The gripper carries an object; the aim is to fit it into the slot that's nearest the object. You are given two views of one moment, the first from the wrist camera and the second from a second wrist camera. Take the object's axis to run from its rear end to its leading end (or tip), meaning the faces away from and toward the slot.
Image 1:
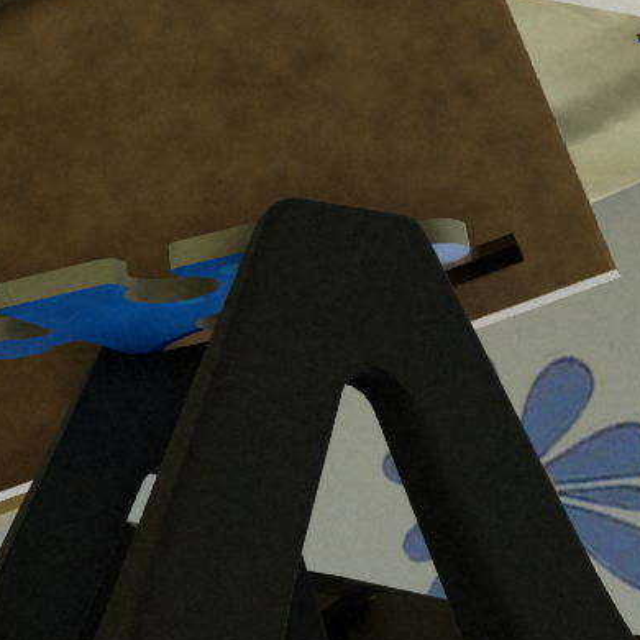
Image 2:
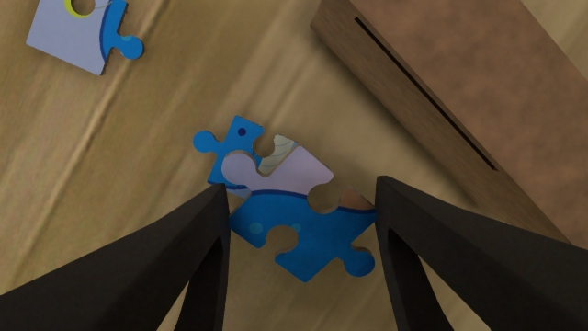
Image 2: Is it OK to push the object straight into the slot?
No. Swing the object's rear end 10 degrees towards the camera, pivoting on its leading end. Turn it 8 degrees counterclockwise, as seen from its rear end. Then push it straight in.
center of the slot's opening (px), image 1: (321, 319)
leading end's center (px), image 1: (262, 318)
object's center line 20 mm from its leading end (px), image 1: (186, 284)
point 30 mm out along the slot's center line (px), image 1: (257, 318)
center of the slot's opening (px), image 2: (428, 97)
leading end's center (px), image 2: (342, 179)
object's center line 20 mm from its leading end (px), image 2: (290, 228)
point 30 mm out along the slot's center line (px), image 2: (343, 180)
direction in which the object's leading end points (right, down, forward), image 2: [0.67, -0.69, -0.27]
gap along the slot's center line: 30.2 mm
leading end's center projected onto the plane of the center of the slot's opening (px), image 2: (427, 95)
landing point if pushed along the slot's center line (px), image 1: (325, 319)
